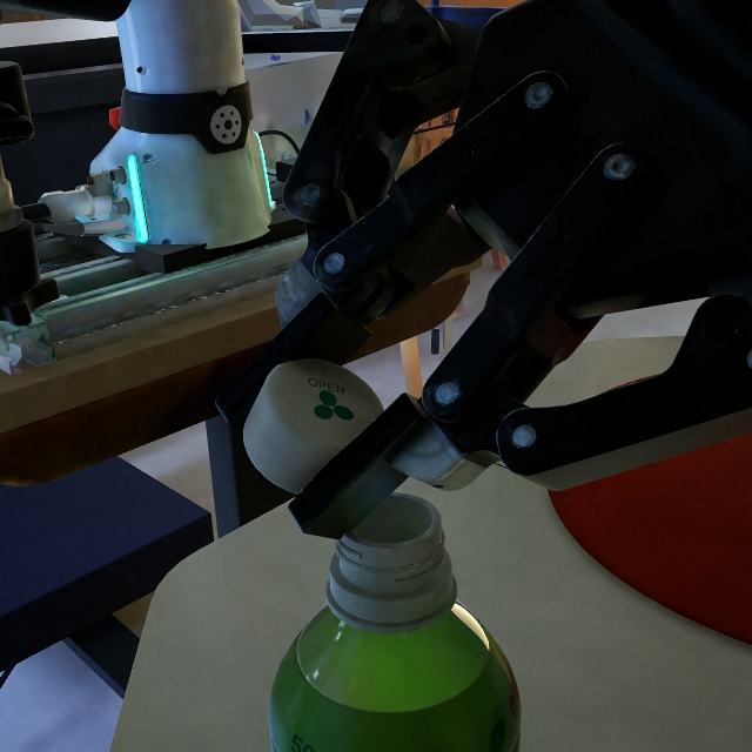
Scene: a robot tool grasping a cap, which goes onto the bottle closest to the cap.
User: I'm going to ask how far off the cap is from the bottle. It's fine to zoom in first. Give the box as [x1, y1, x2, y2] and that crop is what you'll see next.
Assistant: [110, 250, 490, 630]
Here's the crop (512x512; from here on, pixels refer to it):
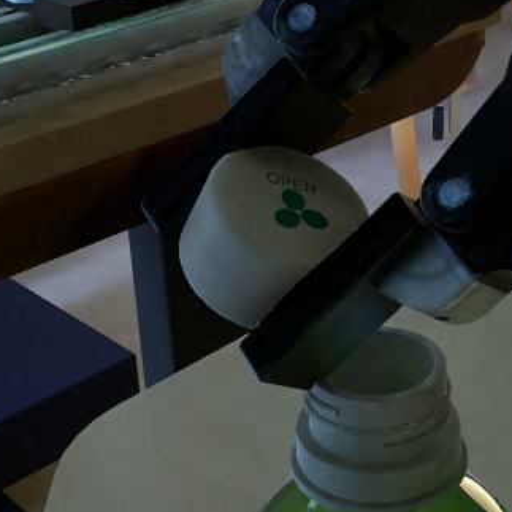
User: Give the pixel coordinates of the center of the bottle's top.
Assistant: (376, 361)
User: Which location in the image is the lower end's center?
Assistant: (258, 270)
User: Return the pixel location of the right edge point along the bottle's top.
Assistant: (446, 358)
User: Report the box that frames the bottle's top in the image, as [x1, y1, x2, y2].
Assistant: [306, 325, 446, 401]
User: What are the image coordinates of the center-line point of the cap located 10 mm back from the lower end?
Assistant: (278, 232)
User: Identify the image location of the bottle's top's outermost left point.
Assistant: (305, 365)
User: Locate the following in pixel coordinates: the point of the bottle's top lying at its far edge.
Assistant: (372, 325)
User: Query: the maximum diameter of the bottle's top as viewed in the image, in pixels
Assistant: 140
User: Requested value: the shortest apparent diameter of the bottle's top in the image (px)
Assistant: 76
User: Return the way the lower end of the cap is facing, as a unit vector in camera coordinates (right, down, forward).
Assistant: [-0.39, 0.70, 0.60]
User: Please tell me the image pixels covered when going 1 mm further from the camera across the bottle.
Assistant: 3.1
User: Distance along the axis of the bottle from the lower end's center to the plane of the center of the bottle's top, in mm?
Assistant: 16.6 mm
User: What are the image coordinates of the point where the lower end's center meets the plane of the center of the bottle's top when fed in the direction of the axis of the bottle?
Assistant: (263, 351)
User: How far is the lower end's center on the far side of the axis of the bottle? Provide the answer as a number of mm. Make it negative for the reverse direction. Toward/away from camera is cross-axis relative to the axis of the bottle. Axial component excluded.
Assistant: 5.4
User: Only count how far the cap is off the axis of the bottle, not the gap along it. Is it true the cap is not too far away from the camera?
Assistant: No
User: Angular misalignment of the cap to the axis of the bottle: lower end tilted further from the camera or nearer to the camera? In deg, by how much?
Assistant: 17.6° further
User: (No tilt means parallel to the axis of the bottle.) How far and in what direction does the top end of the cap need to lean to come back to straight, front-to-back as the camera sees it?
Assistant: 17.6° away from the camera
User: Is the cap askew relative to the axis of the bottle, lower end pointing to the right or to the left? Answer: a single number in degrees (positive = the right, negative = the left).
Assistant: -23.7
